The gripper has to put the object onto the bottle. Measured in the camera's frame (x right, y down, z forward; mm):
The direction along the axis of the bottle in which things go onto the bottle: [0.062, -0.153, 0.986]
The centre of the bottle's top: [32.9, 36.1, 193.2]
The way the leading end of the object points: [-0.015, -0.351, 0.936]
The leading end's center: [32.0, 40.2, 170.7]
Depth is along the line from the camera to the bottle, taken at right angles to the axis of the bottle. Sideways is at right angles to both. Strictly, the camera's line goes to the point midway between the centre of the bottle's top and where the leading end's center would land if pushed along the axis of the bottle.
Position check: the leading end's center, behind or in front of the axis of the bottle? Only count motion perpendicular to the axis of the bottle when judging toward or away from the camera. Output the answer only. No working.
Behind
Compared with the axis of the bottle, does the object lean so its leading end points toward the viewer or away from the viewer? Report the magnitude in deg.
Toward, 13°
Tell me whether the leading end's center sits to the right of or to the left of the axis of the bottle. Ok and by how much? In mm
0 mm
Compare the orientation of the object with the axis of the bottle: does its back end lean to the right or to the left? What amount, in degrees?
0°
